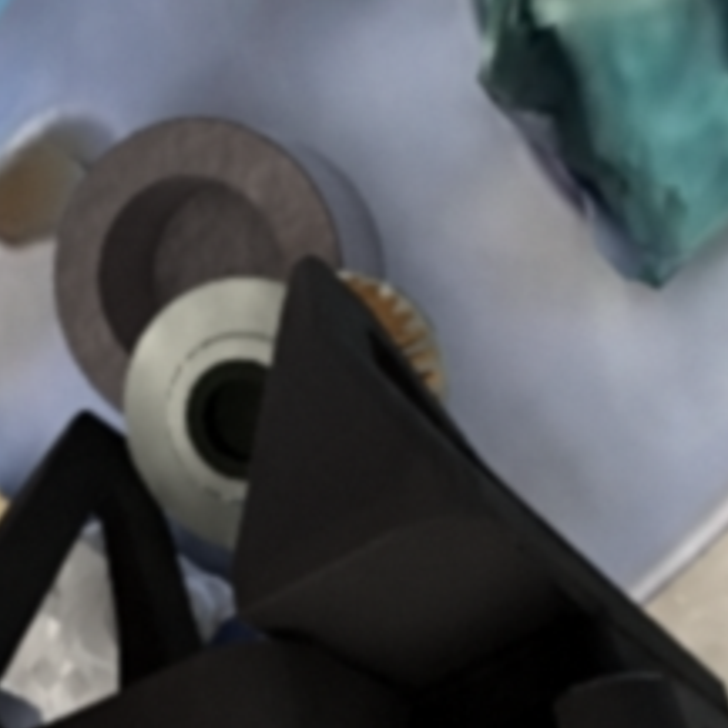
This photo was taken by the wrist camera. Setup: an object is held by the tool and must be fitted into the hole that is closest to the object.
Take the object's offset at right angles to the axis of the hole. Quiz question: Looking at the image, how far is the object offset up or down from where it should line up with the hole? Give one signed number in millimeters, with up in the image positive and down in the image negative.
-25.9 mm
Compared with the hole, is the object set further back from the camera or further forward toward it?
Further forward
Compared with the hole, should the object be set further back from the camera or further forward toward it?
Further back
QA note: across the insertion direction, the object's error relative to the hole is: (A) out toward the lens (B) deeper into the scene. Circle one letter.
A
